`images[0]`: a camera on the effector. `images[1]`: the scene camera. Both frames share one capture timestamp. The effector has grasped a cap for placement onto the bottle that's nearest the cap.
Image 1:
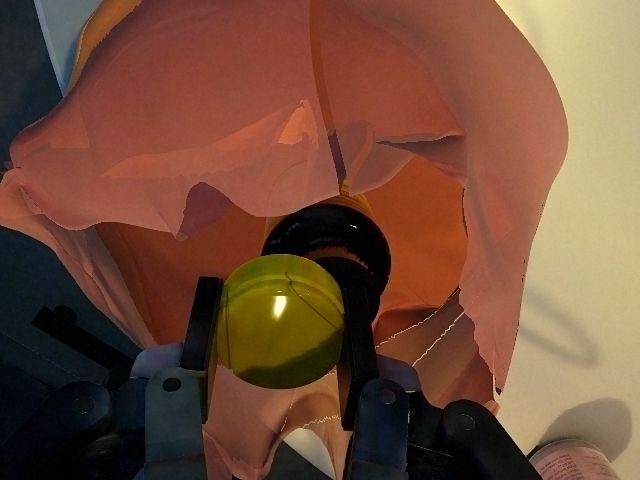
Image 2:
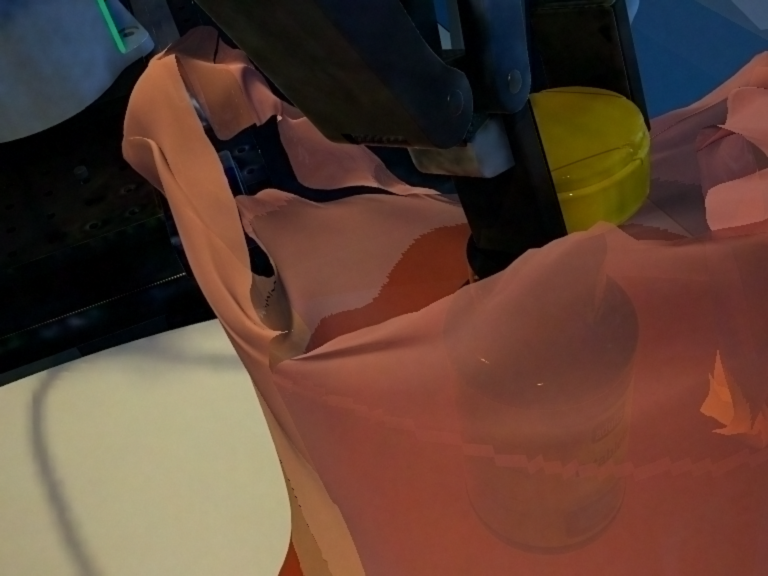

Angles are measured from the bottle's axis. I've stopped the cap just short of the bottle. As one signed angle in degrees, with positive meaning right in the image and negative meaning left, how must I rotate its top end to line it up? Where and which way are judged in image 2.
6°

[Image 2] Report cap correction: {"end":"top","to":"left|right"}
{"end":"top","to":"right"}

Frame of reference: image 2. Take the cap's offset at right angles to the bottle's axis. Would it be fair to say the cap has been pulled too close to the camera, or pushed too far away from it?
pushed

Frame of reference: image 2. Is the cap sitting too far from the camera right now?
Yes

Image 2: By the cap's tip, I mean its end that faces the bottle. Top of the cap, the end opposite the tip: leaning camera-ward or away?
Away

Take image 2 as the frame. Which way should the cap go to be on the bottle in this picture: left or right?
left
